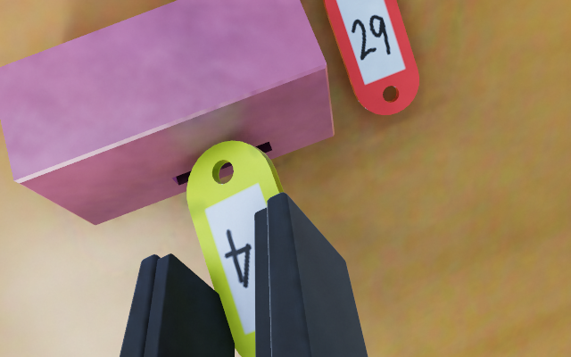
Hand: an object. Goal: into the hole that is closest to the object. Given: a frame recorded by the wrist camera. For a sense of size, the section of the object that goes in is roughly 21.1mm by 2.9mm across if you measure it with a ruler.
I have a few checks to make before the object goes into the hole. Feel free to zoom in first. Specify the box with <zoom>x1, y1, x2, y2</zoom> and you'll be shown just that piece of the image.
<zoom>100, 60, 320, 280</zoom>
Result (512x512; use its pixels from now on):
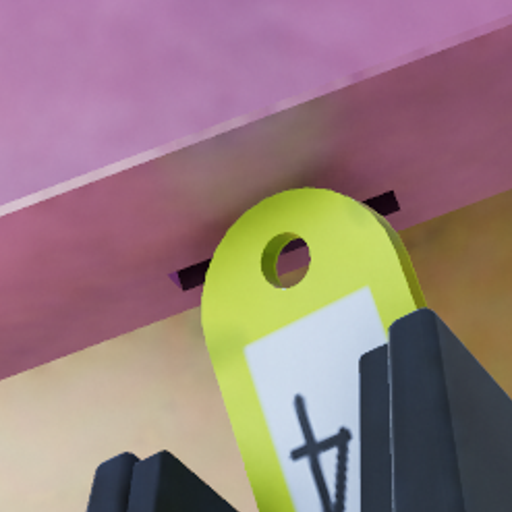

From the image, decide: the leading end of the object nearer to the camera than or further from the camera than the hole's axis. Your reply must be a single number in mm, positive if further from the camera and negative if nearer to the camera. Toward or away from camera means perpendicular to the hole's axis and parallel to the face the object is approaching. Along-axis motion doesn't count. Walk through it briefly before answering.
Leading end at (272, 201), hole at (285, 241)
Gap along the axis ≈ 0.1 mm
Pushed straight in, it lands at (272, 201)
Its miss has a component of 42.7 px nearer to the camera
Scale that way ≈ 3.87 px/mm
Offset = 42.7 / 3.87 = 11.0 mm
Answer: -11.0

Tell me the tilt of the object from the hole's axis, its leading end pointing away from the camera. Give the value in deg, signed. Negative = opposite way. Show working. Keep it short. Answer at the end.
If it were straight, the object would be seen about 67° from end-on
It's seen about 68° from end-on
Its back end leans 68 - 67 = 1° further from the camera, so its leading end points nearer to the camera
Answer: -1

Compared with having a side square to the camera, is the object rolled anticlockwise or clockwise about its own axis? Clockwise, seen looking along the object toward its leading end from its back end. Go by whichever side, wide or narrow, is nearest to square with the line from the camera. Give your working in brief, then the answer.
Across its leading end, its midline runs from (227, 225) to (318, 177)
Square to the camera, that would run from (219, 219) to (325, 184)
So it's rolled about 25° anticlockwise
Answer: anticlockwise

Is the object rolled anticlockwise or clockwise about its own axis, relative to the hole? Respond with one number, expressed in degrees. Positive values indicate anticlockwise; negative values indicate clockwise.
19

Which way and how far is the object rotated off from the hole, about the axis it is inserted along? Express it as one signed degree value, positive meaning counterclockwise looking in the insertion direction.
+19°
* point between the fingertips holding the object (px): (335, 472)
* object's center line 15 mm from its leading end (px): (321, 346)
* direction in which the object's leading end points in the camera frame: [-0.33, -0.90, 0.29]
